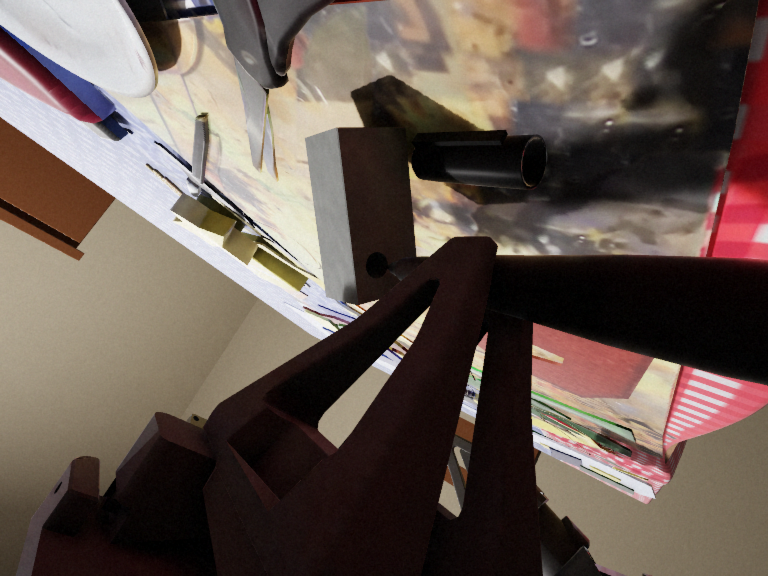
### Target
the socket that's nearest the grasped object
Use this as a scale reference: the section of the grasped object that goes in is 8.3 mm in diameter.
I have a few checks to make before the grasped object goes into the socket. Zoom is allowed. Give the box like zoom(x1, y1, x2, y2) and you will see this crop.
zoom(340, 200, 440, 300)
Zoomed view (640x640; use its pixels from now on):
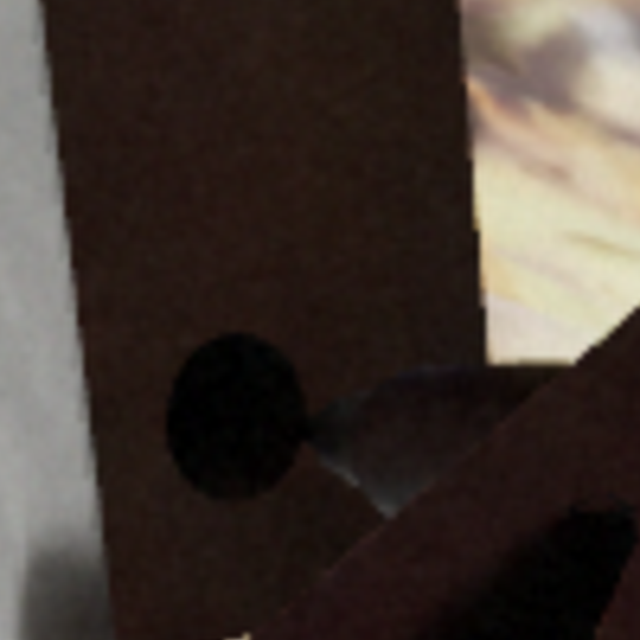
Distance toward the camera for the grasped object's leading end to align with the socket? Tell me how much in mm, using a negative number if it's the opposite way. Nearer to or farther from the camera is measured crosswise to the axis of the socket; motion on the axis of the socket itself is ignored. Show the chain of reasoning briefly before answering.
Leading end at [305, 428], socket at [236, 418]
Gap along the axis ≈ 2.3 mm
Pushed straight in, it lands at [280, 425]
Its miss has a component of 44.1 px away from the camera
Scale that way ≈ 14.91 px/mm
Offset = 44.1 / 14.91 = 3.0 mm
Answer: 3.0
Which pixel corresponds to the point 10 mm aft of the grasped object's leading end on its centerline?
[401, 442]
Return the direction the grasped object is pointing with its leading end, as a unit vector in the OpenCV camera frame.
[-0.49, -0.11, 0.87]
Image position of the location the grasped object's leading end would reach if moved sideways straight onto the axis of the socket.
[261, 421]
